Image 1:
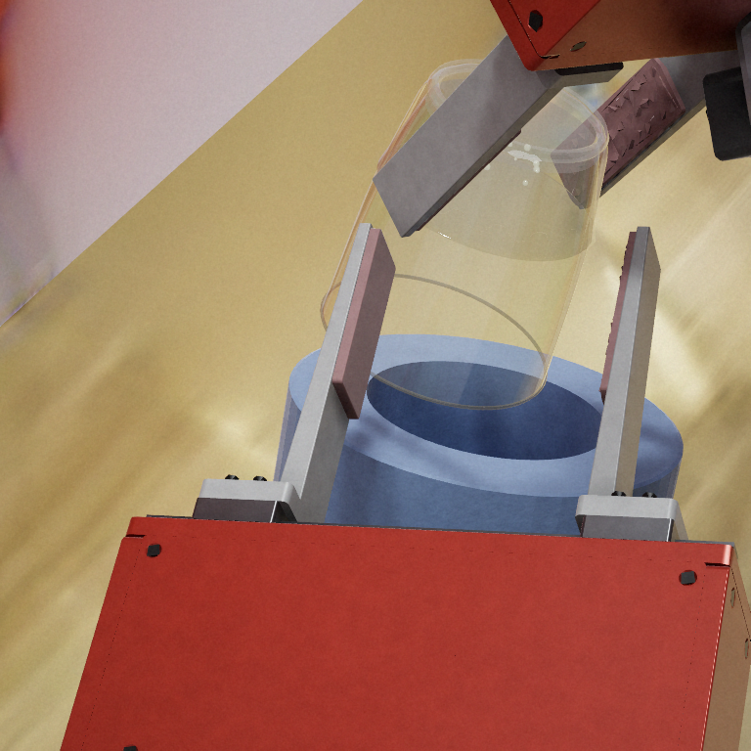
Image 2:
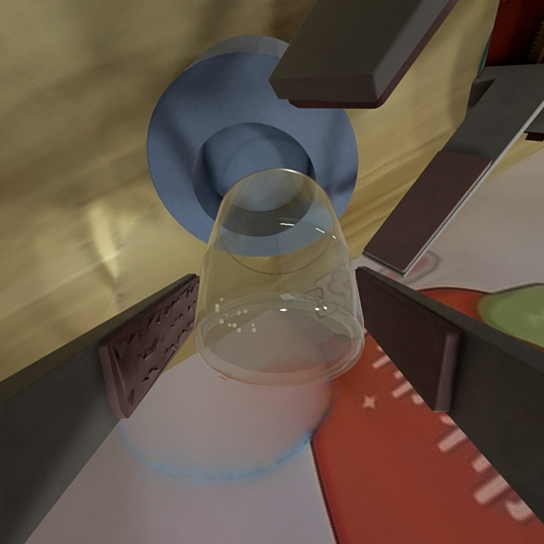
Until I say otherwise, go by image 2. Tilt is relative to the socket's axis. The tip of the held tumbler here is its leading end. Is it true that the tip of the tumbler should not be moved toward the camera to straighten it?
No

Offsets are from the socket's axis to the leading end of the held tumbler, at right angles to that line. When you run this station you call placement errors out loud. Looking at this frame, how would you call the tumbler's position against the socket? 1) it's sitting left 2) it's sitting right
2

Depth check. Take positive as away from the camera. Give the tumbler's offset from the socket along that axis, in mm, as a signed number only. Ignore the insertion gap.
+14.4
